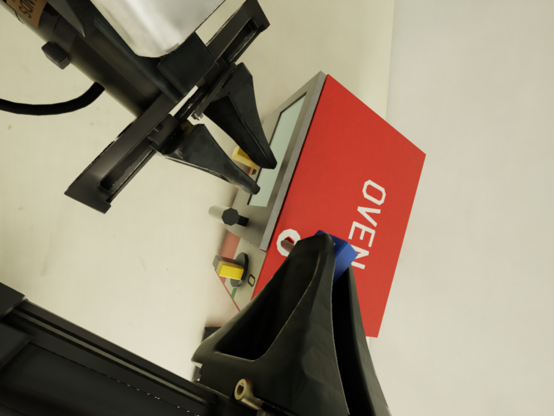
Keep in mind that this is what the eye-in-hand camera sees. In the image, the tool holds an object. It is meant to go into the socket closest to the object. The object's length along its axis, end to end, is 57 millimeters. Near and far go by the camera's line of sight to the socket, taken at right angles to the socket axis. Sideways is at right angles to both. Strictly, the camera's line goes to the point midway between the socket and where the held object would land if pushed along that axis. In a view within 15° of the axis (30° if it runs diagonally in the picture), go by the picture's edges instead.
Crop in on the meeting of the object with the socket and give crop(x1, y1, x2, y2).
crop(250, 190, 350, 290)
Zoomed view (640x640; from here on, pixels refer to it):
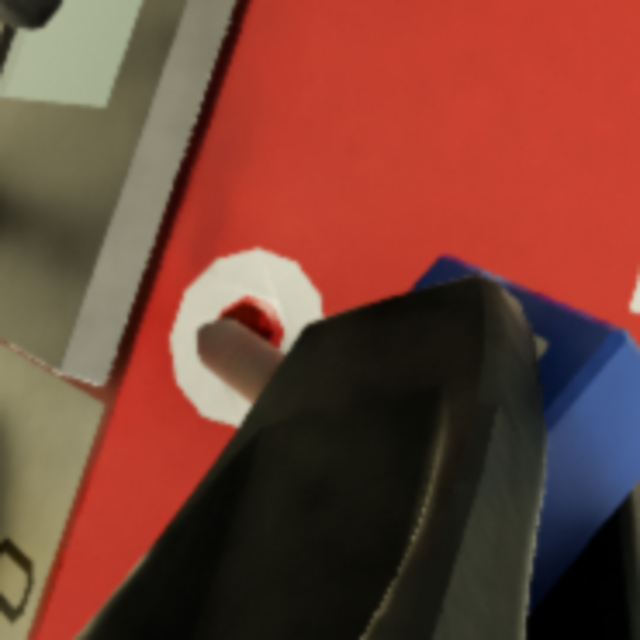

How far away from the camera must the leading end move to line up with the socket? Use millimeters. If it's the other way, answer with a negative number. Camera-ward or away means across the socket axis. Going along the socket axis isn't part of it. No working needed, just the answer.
8

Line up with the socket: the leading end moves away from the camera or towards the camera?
away

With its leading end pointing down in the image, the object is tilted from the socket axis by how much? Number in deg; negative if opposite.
-7

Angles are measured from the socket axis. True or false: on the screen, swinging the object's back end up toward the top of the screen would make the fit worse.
False

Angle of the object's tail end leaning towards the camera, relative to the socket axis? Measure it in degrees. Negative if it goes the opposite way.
2
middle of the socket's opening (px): [250, 338]
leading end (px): [204, 332]
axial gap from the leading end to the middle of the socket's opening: 3 mm
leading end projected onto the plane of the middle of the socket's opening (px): [191, 327]
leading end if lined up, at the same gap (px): [263, 343]
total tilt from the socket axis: 7 degrees
